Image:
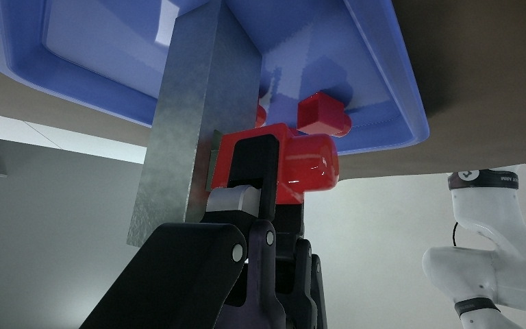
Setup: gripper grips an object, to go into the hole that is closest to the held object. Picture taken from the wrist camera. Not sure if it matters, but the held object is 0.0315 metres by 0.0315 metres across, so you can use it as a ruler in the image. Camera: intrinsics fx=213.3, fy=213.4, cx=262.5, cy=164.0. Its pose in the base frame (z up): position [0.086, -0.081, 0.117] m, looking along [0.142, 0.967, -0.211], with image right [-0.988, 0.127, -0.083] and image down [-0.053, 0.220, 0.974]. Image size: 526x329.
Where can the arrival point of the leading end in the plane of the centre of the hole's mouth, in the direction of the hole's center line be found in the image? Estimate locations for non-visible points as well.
(228, 171)
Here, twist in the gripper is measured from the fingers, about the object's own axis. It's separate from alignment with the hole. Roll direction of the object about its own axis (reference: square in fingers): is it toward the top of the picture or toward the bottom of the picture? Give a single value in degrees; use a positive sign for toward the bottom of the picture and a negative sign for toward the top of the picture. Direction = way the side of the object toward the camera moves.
0
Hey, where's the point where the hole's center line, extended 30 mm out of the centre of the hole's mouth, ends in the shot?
(275, 164)
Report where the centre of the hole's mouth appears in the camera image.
(228, 166)
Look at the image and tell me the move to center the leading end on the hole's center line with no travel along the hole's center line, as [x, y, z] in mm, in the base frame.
[0.3, -0.7, -3.1]
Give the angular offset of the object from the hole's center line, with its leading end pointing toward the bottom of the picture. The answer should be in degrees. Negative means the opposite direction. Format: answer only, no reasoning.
4
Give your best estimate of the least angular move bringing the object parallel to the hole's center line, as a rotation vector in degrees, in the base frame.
[-1, 4, -2]
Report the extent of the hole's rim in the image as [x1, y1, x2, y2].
[204, 128, 246, 197]
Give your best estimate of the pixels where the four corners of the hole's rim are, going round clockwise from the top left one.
(213, 128), (246, 147), (241, 197), (204, 190)
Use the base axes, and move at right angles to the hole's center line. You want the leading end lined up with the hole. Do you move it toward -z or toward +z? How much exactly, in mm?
-z, 3 mm
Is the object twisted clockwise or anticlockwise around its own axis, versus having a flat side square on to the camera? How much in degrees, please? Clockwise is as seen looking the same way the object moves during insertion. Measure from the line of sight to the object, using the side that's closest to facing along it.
Clockwise, 26°
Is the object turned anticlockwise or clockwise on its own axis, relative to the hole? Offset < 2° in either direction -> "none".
Clockwise
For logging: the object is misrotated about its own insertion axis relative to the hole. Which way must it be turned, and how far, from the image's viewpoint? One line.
counterclockwise 10 degrees
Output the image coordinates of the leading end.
(233, 171)
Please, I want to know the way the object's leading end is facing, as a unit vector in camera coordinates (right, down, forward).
[-0.87, 0.10, 0.48]
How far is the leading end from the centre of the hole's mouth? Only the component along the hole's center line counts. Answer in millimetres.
4 mm
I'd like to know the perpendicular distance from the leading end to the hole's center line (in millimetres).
3 mm
